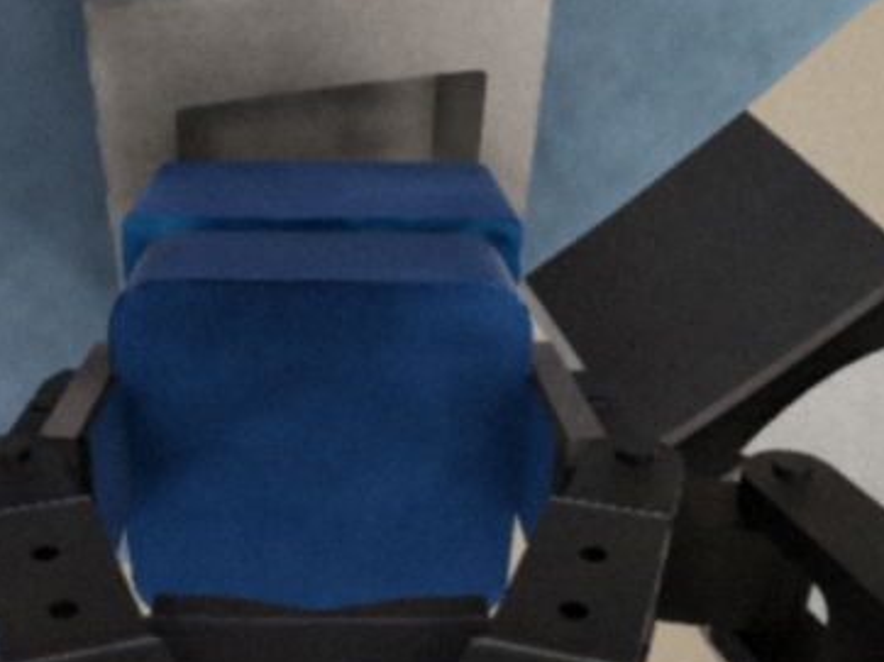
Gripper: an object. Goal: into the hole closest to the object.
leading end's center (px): [322, 318]
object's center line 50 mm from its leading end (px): [321, 440]
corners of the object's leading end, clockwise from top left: [157, 160], [489, 163], [470, 456], [173, 454]
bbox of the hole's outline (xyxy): [173, 68, 487, 360]
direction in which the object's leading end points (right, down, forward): [-0.01, -0.29, 0.96]
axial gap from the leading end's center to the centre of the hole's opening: 21 mm
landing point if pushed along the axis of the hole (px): [297, 257]

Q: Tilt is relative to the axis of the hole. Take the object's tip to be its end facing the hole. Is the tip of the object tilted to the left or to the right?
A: The tip is tilted to the right.

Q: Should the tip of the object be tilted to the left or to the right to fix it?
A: The tip should be tilted to the left.

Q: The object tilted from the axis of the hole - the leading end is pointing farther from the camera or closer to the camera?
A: farther

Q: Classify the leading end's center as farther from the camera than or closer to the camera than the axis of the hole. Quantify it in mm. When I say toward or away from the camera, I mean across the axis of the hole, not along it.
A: farther, 5 mm

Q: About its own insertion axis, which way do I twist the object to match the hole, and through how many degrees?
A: Counterclockwise, through 2.7 degrees.

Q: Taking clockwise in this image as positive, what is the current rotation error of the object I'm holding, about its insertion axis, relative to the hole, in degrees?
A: +2.7°
